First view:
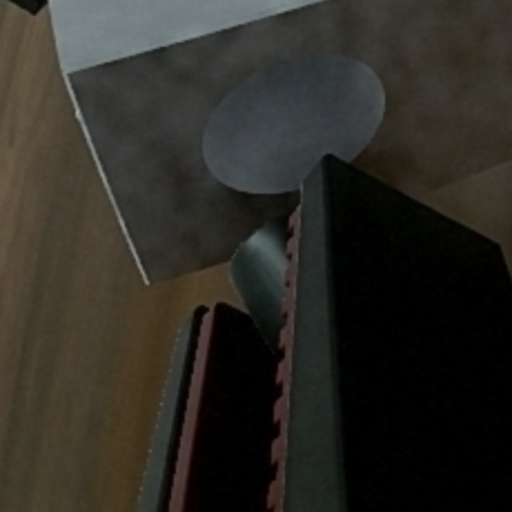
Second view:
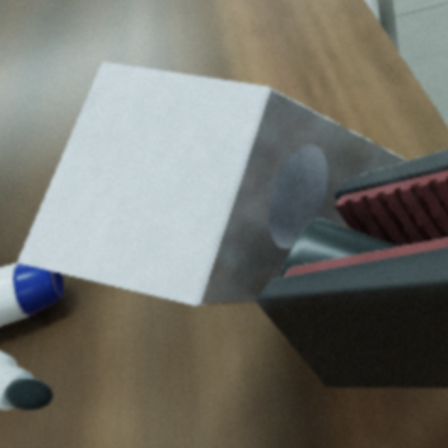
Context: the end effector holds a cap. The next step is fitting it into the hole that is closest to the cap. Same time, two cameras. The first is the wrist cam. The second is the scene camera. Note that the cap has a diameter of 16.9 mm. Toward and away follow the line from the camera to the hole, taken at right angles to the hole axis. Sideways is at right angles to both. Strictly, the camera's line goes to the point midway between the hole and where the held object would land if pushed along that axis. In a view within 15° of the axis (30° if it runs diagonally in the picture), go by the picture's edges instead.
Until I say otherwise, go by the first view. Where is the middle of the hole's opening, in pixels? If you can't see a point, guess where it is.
x=296, y=128
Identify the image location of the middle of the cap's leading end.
x=294, y=243
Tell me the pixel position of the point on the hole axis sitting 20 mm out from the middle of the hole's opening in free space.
x=368, y=271
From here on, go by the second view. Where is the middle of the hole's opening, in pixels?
x=300, y=195
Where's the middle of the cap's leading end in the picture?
x=302, y=260
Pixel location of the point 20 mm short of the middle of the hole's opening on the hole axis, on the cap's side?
x=389, y=212
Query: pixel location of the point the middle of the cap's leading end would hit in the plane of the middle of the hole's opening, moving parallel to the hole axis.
x=273, y=254
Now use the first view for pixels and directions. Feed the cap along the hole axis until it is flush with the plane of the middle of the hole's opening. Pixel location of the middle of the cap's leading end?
x=276, y=203
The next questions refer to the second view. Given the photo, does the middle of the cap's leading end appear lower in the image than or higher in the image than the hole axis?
Lower
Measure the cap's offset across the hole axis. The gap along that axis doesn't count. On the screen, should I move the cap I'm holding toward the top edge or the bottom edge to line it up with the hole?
top
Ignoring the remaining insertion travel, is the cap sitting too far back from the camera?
No.
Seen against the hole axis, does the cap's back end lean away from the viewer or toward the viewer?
Away
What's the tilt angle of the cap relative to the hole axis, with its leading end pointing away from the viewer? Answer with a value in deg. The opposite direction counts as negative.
-7
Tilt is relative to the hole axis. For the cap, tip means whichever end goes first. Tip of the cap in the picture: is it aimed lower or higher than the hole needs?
higher
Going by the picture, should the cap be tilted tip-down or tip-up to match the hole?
tip-down
